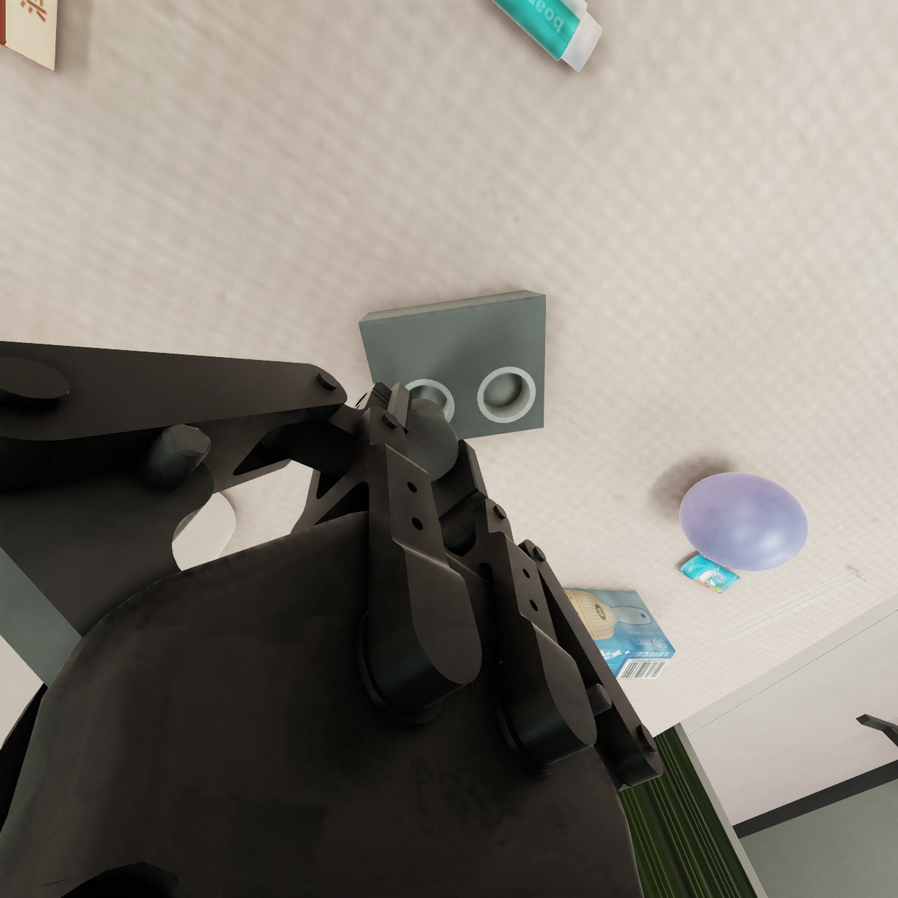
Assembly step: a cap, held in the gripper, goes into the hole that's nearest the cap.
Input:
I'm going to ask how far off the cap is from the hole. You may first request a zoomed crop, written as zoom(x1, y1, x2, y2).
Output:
zoom(360, 370, 480, 490)
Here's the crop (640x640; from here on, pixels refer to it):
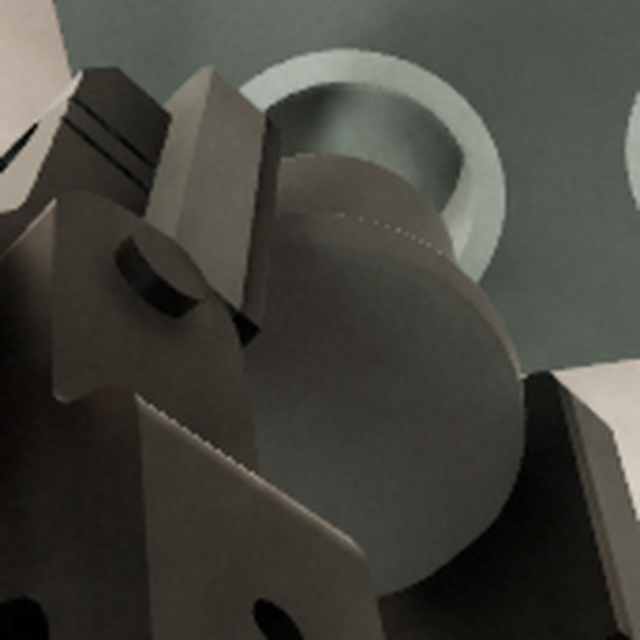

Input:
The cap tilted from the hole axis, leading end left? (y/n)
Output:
No

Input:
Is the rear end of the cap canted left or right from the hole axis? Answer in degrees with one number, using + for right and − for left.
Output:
-3

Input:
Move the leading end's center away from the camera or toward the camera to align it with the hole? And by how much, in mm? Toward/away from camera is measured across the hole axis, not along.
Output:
Away, 1.7 mm

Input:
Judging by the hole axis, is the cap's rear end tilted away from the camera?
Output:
Yes

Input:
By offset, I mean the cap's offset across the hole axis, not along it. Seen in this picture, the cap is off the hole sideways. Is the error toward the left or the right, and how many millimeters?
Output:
Toward the left, 1.7 mm

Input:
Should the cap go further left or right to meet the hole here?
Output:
right

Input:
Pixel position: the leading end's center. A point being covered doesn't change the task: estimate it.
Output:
[330, 265]

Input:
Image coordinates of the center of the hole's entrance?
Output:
[348, 203]

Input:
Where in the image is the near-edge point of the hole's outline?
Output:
[346, 81]

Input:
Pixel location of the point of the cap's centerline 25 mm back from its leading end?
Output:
[313, 419]

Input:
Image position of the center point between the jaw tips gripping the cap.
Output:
[323, 370]

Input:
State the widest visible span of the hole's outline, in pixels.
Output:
253 px

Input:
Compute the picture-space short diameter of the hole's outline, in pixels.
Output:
235 px

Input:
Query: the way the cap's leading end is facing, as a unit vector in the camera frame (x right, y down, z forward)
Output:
[-0.02, -0.52, 0.85]

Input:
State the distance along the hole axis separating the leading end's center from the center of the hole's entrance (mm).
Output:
18.0 mm

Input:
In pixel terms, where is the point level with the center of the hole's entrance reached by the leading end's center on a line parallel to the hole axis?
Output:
[330, 186]
